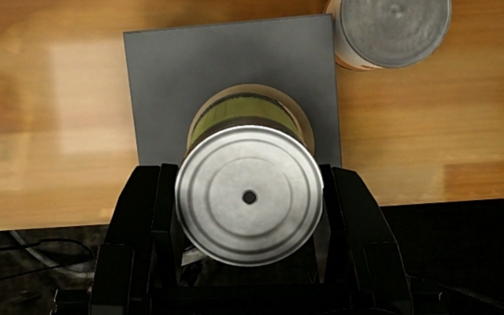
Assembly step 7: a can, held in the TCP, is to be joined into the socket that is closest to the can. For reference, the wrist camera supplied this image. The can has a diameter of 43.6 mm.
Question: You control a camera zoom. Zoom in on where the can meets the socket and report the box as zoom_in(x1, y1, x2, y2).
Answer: zoom_in(130, 30, 320, 220)
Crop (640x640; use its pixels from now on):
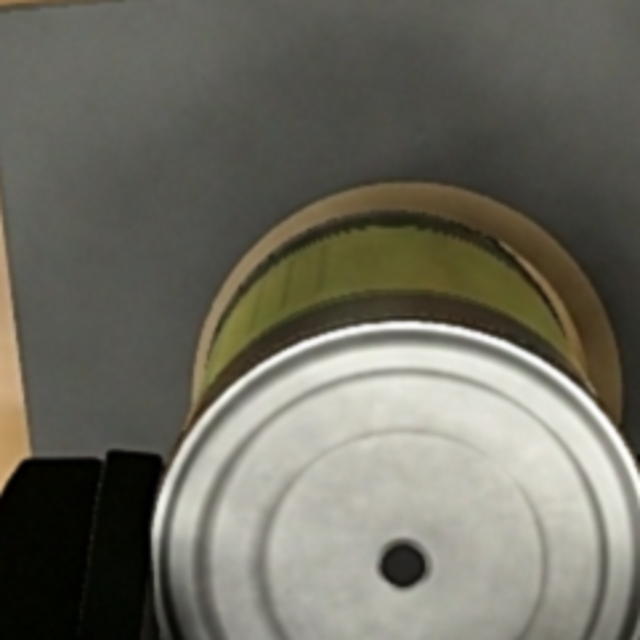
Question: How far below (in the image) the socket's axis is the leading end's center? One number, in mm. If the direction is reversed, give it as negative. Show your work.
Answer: Leading end at (389, 391), socket at (407, 399)
Gap along the axis ≈ 10.6 mm
Pushed straight in, it lands at (388, 381)
Its miss has a component of 17.9 px up in the image
Scale that way ≈ 7.96 px/mm
Offset = 17.9 / 7.96 = 2.2 mm
Answer: -2.2
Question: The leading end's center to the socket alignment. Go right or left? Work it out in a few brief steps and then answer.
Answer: Leading end at (389, 391), socket at (407, 399)
Gap along the axis ≈ 10.6 mm
Pushed straight in, it lands at (388, 381)
Its miss has a component of 19.0 px left
Scale that way ≈ 8.01 px/mm
Offset = 19.0 / 8.01 = 2.4 mm
Answer: Right
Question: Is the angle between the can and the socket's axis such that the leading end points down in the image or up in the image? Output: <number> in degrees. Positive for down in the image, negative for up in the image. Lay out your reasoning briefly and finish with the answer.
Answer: Leading end at (389, 391)
50 mm back along its center line: (400, 528)
If it were straight, that would be at (392, 459)
The difference has a component of 69.4 px down in the image
At about 10.89 px/mm, that's 69.4 / 10.89 = 6.4 mm
Its rear end leans asin(6.4 / 50) = 7° that way, so its leading end points up in the image
Answer: -7
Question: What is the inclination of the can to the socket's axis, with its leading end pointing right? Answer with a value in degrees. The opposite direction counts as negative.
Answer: -1
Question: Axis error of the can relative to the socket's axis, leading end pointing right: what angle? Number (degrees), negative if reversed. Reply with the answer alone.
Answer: -1
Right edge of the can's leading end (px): (571, 390)
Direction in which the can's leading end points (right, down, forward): [-0.03, -0.27, 0.96]
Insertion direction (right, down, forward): [-0.02, -0.14, 0.99]
